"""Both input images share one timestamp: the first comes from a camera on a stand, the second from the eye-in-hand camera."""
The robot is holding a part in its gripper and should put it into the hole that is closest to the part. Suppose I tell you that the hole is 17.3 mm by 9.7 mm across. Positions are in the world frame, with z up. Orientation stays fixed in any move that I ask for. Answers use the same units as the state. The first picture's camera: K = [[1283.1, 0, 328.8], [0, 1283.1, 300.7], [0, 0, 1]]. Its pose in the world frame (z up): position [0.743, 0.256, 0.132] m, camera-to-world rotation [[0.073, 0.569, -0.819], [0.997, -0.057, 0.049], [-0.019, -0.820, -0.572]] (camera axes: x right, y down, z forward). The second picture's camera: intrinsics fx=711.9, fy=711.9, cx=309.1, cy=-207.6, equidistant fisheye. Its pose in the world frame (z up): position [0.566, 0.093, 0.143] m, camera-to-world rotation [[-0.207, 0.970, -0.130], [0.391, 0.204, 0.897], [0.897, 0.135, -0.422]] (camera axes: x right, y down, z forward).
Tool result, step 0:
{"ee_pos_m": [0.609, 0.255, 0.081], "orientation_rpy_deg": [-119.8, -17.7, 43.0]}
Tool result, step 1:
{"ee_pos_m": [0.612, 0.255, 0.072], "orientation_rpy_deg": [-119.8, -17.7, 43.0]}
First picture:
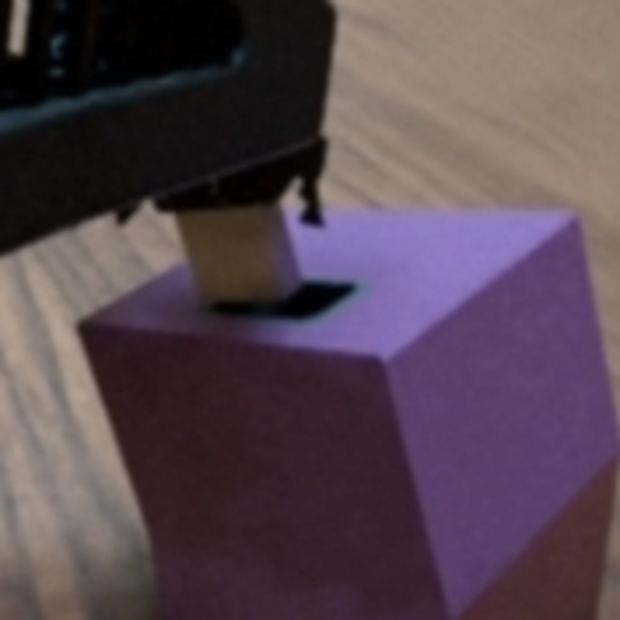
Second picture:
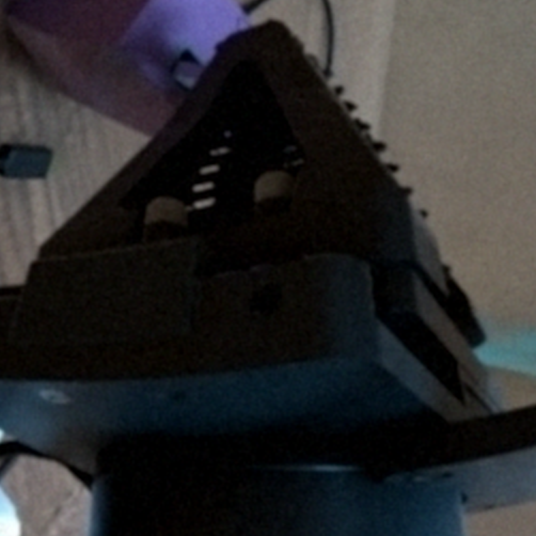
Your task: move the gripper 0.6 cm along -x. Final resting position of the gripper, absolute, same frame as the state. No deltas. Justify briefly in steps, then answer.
Now at [0.612, 0.255, 0.072]
Move by [-0.006, 0.000, 0.000]
x: 0.612 - 0.006 = 0.606
y: 0.255 + 0.000 = 0.255
z: 0.072 + 0.000 = 0.072
=> [0.606, 0.255, 0.072]
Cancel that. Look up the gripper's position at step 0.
[0.609, 0.255, 0.081]
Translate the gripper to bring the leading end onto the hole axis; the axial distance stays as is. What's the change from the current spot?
[0.000, 0.003, 0.001]
